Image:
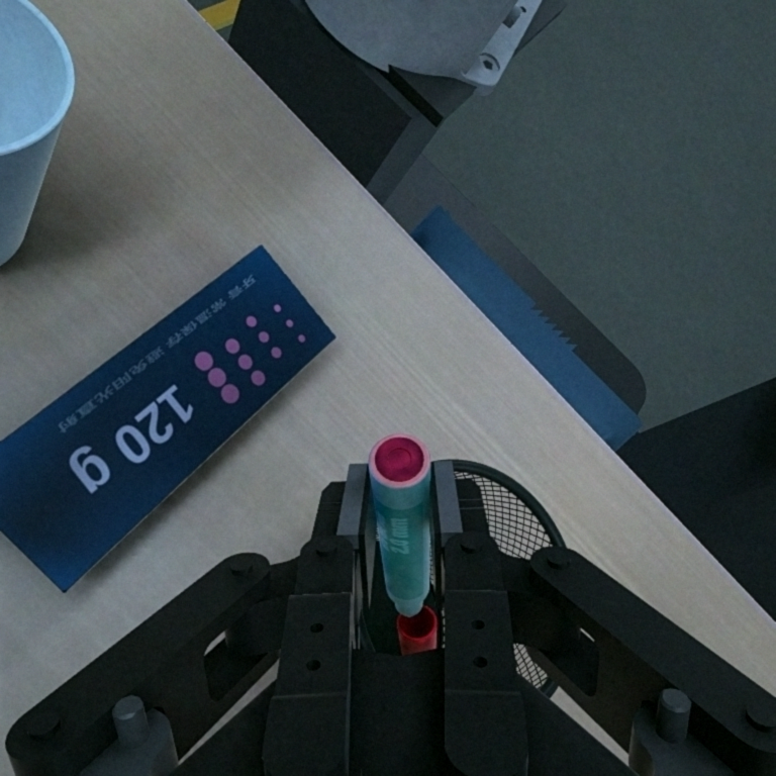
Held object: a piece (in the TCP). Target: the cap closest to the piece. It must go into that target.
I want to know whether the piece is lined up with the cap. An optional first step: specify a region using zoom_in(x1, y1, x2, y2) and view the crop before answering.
zoom_in(360, 540, 470, 650)
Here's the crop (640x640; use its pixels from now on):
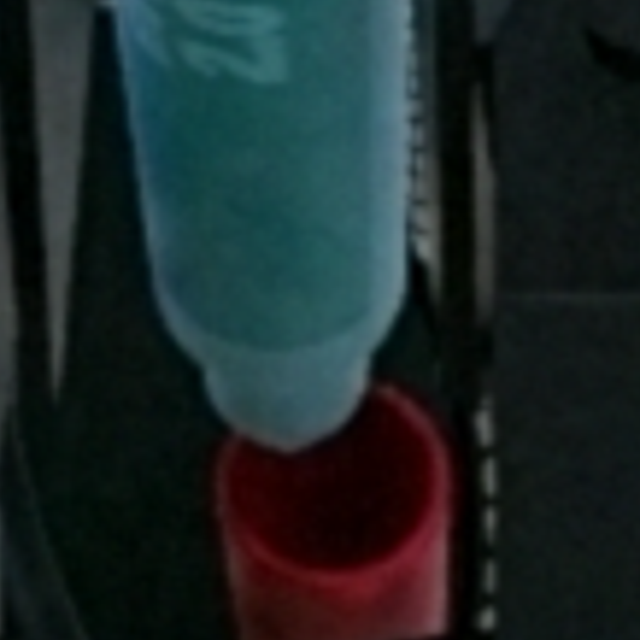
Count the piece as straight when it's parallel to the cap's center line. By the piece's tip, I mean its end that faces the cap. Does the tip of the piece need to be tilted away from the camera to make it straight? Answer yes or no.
no
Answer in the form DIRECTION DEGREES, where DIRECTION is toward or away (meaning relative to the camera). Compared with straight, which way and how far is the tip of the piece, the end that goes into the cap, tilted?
away 13
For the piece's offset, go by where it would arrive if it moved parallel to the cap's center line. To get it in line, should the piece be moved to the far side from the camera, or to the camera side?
To the camera side, 2.0 mm.
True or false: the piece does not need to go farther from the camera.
True
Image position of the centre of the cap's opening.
[332, 477]
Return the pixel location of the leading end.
[290, 428]
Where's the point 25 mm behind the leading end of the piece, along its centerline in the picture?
[282, 317]
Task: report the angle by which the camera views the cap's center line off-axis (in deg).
28
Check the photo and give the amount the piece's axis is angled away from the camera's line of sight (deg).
16
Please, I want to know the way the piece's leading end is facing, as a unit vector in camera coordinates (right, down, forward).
[0.04, 0.56, 0.83]
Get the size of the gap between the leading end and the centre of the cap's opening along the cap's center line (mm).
3.5
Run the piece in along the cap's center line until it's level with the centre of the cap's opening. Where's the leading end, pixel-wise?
[291, 453]
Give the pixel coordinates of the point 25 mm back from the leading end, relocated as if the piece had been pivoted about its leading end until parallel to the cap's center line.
[276, 238]
